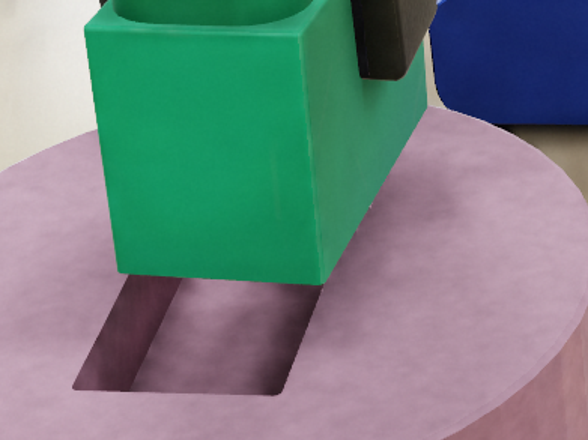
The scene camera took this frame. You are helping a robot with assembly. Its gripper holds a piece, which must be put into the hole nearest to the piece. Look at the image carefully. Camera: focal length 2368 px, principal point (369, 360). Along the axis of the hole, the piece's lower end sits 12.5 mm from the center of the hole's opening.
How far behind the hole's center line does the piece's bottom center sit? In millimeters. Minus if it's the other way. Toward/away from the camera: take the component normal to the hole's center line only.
+2.1

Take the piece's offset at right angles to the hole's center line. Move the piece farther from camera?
No

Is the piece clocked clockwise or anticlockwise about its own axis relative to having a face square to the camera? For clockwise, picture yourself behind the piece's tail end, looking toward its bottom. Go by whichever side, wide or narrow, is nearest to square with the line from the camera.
Clockwise

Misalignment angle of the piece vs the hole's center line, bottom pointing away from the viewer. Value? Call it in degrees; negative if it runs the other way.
-5

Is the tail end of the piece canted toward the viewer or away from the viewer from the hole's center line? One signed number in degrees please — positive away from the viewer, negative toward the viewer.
+5

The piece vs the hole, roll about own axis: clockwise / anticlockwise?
Clockwise

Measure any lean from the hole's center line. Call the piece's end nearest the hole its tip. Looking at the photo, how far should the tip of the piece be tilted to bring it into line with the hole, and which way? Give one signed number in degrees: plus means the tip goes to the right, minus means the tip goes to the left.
3°

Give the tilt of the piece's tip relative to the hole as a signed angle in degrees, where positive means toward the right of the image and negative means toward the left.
-3°

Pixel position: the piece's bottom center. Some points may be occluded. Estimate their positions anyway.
(281, 184)

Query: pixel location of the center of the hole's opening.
(229, 271)

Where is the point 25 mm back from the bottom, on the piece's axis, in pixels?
(266, 30)

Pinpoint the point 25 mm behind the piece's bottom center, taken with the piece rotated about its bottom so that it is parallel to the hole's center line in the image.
(258, 38)

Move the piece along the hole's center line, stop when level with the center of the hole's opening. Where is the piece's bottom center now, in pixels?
(293, 253)
